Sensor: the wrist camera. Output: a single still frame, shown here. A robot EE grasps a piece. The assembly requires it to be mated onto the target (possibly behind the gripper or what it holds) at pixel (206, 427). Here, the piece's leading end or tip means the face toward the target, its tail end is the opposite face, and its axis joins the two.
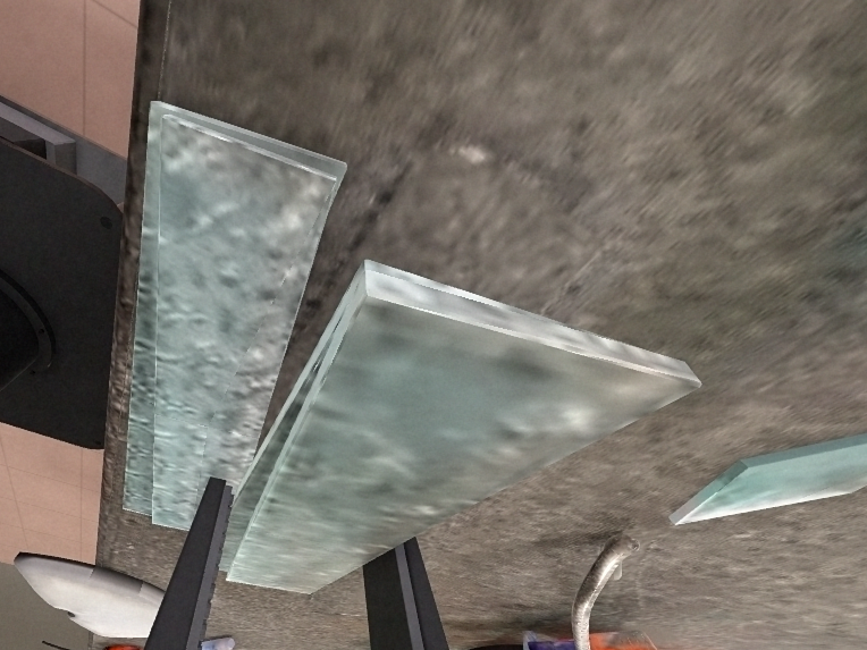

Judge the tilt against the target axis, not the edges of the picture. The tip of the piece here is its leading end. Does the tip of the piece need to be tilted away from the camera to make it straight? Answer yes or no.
yes
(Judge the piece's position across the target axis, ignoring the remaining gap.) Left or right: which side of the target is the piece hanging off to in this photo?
right
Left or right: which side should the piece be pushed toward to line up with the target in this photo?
left
